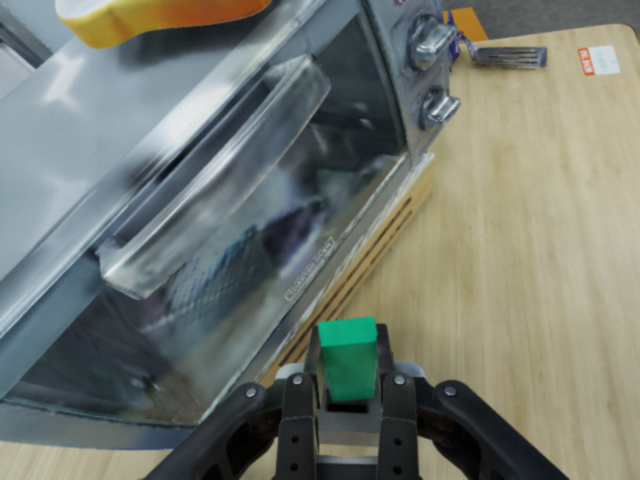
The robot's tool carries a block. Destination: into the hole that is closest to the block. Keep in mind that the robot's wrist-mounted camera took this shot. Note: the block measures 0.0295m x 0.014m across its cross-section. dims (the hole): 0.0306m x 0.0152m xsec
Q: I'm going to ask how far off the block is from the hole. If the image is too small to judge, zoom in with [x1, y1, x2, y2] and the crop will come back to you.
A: [260, 310, 390, 440]
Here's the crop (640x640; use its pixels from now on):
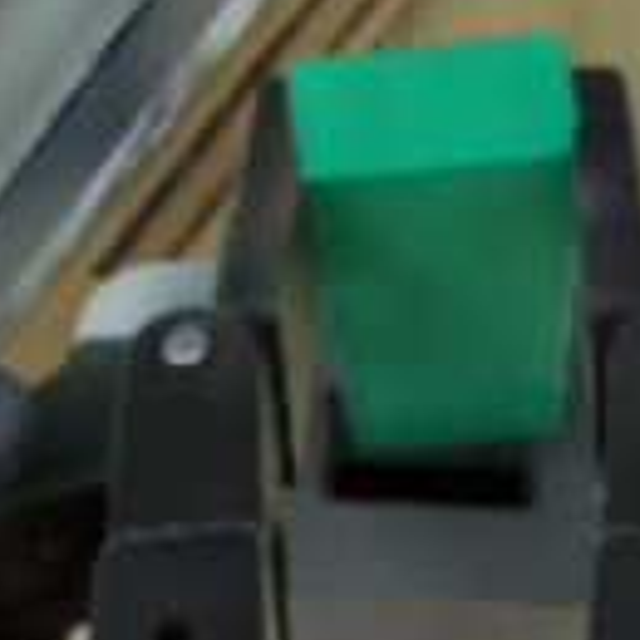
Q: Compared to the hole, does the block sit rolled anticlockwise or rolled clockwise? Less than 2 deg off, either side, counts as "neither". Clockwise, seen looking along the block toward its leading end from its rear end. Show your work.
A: Across its leading end, its midline runs from (349, 403) to (553, 382)
Matched to the hole, that would run from (349, 389) to (554, 396)
So it's rolled about 7° anticlockwise
=> Anticlockwise
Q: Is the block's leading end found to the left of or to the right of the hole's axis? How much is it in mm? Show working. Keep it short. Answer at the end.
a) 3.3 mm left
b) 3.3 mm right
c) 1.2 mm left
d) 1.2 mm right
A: Leading end at (451, 392), hole at (428, 446)
Gap along the axis ≈ 1.5 mm
Pushed straight in, it lands at (451, 396)
Its miss has a component of 23.1 px to the right
Scale that way ≈ 7.0 px/mm
Offset = 23.1 / 7.0 = 3.3 mm
=> b
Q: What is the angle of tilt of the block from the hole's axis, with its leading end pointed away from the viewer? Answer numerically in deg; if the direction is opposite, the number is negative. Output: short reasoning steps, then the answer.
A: Leading end at (451, 392)
50 mm back along its center line: (442, 256)
If it were straight, that would be at (454, 259)
The difference has a component of 2.3 px away from the viewer
At about 8.22 px/mm, that's 2.3 / 8.22 = 0.3 mm
Its rear end leans asin(0.3 / 50) = 0° that way
=> 0
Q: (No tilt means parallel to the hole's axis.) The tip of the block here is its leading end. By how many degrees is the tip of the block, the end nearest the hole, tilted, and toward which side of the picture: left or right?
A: 2° to the right
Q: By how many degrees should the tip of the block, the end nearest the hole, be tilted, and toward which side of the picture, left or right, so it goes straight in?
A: 2° to the left
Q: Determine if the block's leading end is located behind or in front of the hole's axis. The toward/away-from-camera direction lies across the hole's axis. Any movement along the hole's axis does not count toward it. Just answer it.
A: Behind
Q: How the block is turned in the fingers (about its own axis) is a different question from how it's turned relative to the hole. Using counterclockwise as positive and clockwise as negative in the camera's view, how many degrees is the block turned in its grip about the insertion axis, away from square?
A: +6°
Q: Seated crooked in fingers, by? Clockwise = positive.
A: -6°
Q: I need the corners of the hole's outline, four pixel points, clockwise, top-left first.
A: (323, 385), (534, 395), (538, 510), (318, 499)
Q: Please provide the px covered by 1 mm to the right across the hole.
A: 7.1
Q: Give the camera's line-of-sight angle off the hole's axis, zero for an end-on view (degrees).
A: 16 deg
